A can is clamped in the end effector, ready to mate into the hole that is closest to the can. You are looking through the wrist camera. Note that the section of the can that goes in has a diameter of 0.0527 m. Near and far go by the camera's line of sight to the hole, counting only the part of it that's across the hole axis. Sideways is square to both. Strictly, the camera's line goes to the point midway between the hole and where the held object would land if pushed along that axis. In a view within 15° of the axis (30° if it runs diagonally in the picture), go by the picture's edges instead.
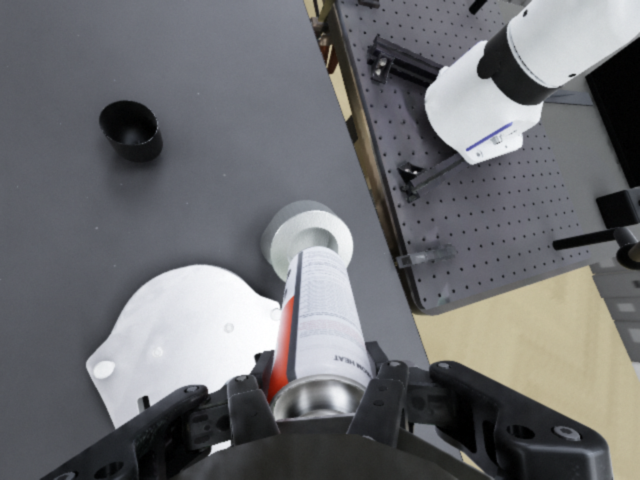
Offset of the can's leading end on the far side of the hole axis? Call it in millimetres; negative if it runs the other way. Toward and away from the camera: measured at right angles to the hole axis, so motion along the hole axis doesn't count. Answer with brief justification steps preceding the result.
Leading end at [317, 271], hole at [313, 252]
Gap along the axis ≈ 37.4 mm
Pushed straight in, it lands at [308, 255]
Its miss has a component of 0.9 px further from the camera
Scale that way ≈ 0.87 px/mm
Offset = 0.9 / 0.87 = 1.0 mm
Answer: 1.0
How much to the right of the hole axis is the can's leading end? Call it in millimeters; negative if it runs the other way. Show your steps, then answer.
Leading end at [317, 271], hole at [313, 252]
Gap along the axis ≈ 37.4 mm
Pushed straight in, it lands at [308, 255]
Its miss has a component of 5.3 px to the left
Scale that way ≈ 0.97 px/mm
Offset = 5.3 / 0.97 = 5.5 mm
Answer: -5.5
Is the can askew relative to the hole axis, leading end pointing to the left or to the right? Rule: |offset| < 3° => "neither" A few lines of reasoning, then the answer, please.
Leading end at [317, 271]
50 mm back along its center line: [318, 303]
If it were straight, that would be at [332, 302]
The difference has a component of 12.9 px to the left
At about 1.34 px/mm, that's 12.9 / 1.34 = 9.6 mm
Its back end leans asin(9.6 / 50) = 11° that way, so its leading end points to the right
Answer: right
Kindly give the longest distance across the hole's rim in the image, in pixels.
53
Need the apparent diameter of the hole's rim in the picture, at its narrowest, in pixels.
47
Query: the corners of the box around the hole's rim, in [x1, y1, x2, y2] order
[287, 227, 338, 275]
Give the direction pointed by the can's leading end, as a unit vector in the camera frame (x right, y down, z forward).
[-0.03, -0.37, 0.93]
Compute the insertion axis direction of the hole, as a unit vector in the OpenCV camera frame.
[-0.24, -0.35, 0.91]
